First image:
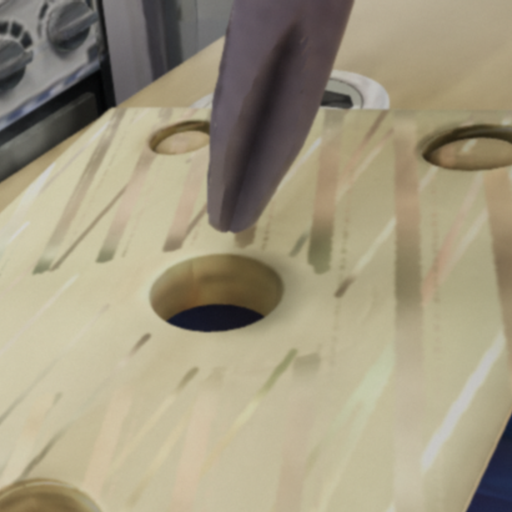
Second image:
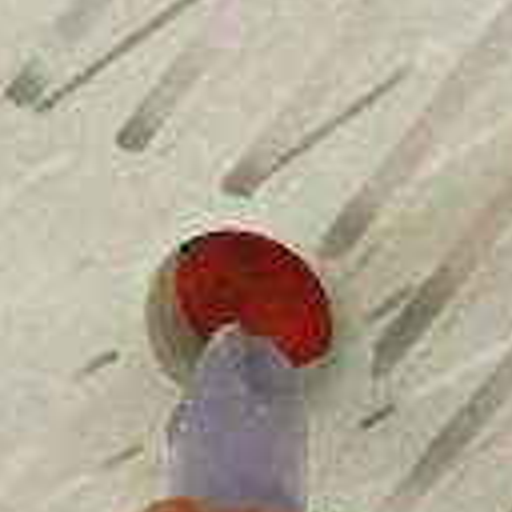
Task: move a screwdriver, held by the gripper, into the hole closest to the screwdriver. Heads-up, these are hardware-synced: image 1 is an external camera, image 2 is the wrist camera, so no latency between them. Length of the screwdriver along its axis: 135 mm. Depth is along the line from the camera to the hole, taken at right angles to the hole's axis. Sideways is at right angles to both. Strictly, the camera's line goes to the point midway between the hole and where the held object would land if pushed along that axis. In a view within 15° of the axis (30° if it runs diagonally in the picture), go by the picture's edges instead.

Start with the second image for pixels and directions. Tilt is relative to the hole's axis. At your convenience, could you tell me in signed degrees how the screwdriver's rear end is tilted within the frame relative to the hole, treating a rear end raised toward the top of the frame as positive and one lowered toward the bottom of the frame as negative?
-1.5°
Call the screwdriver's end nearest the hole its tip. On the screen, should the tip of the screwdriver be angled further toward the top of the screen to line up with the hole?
No
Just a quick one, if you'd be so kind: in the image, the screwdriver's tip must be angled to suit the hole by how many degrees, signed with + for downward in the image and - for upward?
+1.5°
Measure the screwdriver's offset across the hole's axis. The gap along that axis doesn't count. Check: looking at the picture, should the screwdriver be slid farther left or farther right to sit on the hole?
Farther left
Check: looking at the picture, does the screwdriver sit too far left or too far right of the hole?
Too far right
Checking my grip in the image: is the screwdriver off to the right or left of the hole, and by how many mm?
Right, 2.2 mm
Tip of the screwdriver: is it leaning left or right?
Left.
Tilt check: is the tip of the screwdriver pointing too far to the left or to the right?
left
